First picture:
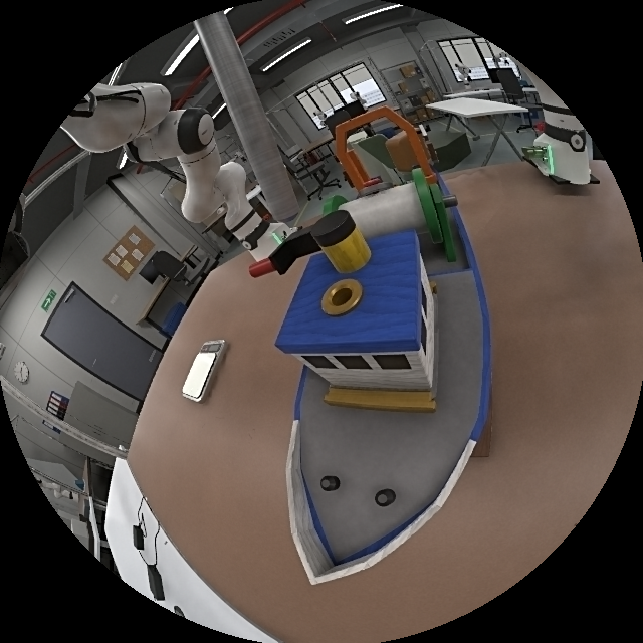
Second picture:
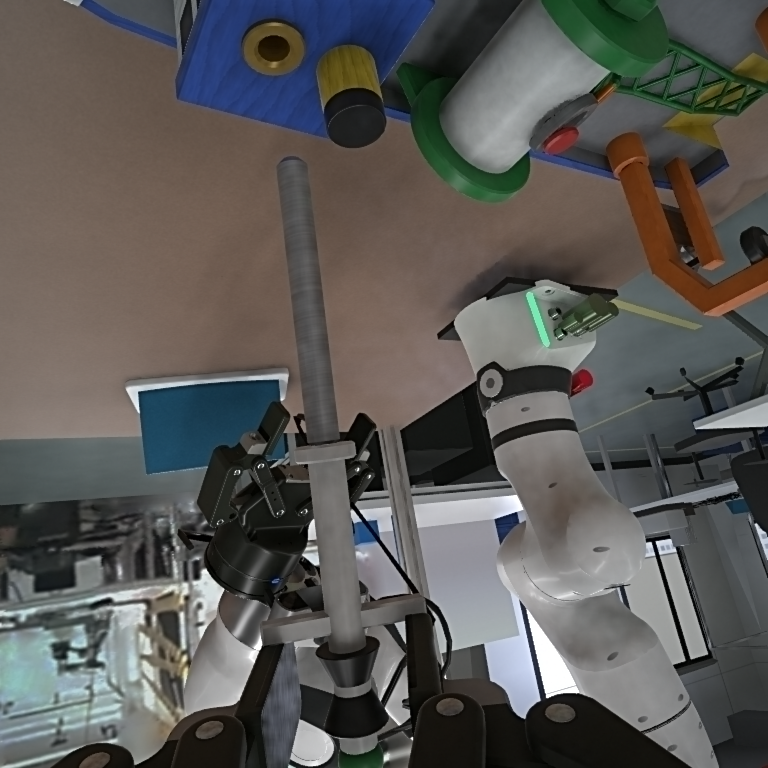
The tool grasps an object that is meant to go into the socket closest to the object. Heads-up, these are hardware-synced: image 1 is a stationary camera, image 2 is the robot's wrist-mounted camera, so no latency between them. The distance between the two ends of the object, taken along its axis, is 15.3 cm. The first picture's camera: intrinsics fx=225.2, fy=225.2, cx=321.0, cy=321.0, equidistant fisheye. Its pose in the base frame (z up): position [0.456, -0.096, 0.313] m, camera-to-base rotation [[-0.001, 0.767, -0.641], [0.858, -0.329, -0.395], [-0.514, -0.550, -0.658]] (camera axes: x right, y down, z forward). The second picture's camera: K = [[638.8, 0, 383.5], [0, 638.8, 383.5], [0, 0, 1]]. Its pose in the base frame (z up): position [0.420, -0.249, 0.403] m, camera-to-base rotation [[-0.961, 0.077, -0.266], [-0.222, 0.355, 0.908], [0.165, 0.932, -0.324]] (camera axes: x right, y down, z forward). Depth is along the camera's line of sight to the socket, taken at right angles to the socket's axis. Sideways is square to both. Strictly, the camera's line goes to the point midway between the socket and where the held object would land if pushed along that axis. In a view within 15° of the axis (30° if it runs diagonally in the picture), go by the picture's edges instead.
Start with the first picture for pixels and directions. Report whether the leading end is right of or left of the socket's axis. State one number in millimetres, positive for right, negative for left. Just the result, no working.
1.6

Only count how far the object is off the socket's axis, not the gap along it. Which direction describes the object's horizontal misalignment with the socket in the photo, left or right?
Right
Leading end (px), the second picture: [291, 159]
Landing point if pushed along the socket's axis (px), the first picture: [343, 292]
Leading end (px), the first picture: [288, 219]
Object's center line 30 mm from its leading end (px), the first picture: [251, 122]
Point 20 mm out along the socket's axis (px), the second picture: [282, 110]
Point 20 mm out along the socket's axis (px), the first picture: [310, 256]
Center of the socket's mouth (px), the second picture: [274, 51]
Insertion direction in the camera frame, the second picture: [-0.16, -0.93, 0.32]
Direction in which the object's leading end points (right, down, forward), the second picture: [-0.12, -0.99, 0.06]
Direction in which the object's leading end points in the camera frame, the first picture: [0.26, 0.64, 0.72]
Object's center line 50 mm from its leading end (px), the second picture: [313, 355]
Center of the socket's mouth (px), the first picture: [340, 295]
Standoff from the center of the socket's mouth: 34.1 mm
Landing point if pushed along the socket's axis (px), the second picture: [276, 56]

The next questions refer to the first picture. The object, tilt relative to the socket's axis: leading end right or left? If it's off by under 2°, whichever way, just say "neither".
Left

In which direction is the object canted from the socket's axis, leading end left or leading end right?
Left

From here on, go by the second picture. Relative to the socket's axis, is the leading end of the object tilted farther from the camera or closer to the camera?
Closer

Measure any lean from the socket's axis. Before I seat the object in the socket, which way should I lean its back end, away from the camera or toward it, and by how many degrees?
Toward the camera, by 15.8 degrees.

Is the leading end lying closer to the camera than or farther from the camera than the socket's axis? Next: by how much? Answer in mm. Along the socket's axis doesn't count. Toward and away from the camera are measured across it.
Farther, 1.5 mm

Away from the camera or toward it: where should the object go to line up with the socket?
Toward it
